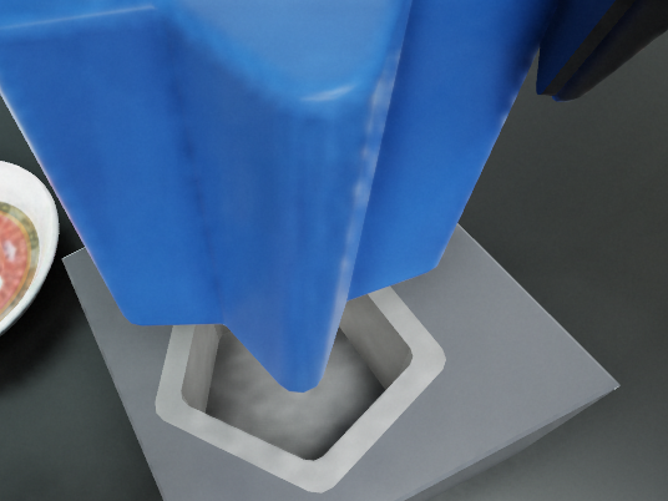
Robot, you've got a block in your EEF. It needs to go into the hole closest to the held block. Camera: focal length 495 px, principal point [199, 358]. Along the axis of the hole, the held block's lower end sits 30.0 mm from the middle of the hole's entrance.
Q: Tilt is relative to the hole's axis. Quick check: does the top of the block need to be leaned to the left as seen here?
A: Yes.
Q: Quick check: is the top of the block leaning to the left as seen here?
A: No.
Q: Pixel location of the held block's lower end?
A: [268, 249]
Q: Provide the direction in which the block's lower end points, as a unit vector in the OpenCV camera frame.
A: [0.15, 0.43, 0.89]
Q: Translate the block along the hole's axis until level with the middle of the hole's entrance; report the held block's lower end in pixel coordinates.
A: [276, 345]
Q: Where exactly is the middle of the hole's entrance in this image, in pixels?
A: [287, 345]
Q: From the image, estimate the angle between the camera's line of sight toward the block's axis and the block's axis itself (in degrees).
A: 38°
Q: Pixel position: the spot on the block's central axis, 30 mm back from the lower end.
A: [261, 33]
